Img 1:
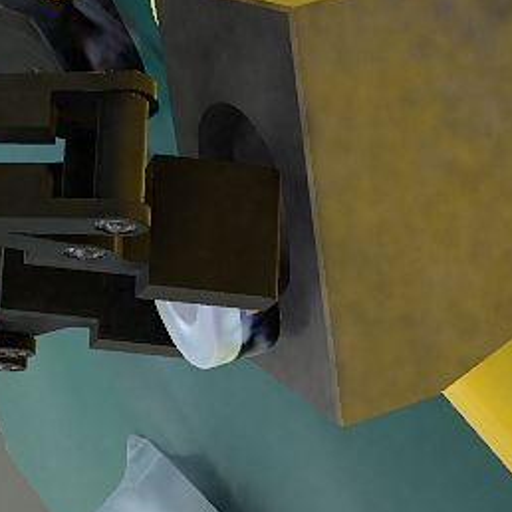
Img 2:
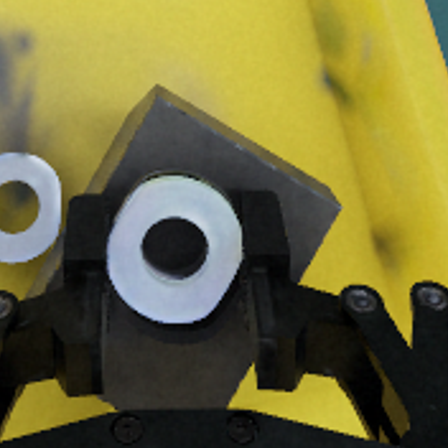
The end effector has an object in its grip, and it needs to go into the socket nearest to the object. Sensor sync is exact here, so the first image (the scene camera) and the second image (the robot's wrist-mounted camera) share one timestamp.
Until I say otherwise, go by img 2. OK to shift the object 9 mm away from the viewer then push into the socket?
Yes. It's already straight, so go ahead.
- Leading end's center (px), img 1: (239, 260)
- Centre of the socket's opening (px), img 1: (242, 202)
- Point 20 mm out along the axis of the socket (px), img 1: (118, 239)
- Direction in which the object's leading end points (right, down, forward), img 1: [0.94, -0.28, 0.19]
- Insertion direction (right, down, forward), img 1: [0.94, -0.28, 0.20]
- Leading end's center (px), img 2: (173, 234)
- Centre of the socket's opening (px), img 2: (179, 269)
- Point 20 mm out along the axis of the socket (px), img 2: (181, 310)
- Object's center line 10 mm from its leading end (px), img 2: (174, 252)
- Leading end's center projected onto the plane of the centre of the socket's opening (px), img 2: (173, 228)
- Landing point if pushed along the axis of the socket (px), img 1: (264, 253)
